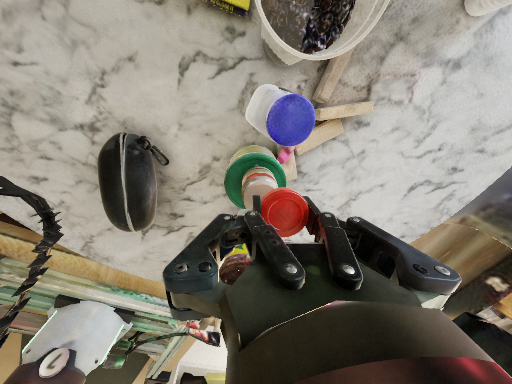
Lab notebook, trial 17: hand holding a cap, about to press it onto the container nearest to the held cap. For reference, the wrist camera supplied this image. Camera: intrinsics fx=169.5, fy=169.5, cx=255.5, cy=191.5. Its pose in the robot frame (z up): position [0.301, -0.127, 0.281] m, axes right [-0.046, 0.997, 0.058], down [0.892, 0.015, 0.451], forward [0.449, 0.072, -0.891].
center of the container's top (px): (261, 200)
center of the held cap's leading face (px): (281, 209)
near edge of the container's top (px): (257, 184)
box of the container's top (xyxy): [243, 184, 279, 215]
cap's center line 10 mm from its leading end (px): (283, 213)
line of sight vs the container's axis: 30 degrees
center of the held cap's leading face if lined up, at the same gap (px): (264, 215)
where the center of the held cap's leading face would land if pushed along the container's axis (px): (276, 195)
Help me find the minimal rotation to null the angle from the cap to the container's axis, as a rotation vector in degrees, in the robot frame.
[-2, 13, 0]
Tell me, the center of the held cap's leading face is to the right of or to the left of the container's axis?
right
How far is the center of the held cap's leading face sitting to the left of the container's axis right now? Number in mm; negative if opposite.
-17
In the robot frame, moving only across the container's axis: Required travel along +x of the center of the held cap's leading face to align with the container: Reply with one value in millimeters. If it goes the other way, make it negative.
+7
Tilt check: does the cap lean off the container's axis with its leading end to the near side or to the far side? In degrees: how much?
13 degrees to the far side
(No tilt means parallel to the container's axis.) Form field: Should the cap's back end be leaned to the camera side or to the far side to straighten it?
The back end should be leaned 13° to the far side.
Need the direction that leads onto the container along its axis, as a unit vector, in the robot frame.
[0.00, 0.00, -1.00]
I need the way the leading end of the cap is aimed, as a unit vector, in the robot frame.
[0.23, 0.04, -0.97]
